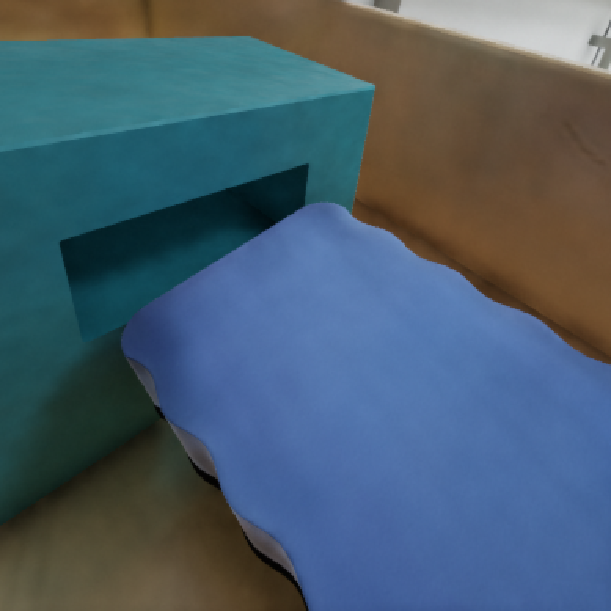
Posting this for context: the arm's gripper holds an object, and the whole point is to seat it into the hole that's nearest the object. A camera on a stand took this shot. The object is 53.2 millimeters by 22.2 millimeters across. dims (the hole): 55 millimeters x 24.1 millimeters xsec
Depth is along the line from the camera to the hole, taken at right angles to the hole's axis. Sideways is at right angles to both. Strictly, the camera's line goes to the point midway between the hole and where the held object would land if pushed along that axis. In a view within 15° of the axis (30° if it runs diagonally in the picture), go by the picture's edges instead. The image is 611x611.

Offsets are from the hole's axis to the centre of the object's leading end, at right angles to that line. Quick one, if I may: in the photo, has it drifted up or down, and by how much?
Down, 3.2 mm

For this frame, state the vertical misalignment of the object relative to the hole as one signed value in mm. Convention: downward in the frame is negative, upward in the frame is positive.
-3.2 mm

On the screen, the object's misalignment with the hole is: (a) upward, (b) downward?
(b) downward

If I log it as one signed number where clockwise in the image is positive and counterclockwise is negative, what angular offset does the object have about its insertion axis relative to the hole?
-11°

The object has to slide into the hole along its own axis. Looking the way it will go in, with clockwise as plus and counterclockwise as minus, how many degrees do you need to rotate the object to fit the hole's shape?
+11°

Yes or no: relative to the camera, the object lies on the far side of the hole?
Yes

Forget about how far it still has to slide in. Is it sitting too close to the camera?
No
